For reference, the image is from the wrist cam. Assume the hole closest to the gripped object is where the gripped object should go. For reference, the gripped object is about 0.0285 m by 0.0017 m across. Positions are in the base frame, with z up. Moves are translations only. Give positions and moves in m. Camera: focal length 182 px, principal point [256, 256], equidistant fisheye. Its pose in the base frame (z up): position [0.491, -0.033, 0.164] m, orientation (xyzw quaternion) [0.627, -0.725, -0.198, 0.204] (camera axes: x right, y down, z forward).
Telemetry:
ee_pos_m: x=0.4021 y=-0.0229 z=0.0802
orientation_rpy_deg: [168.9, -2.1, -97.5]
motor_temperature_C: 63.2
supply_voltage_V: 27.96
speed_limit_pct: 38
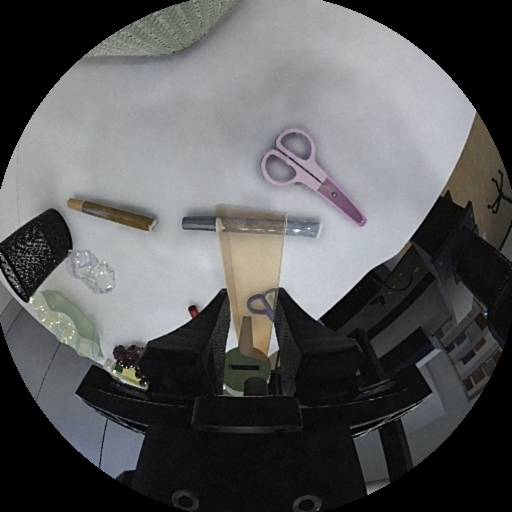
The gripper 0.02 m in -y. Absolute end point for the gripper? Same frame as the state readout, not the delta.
x=0.4021 y=-0.0429 z=0.0802
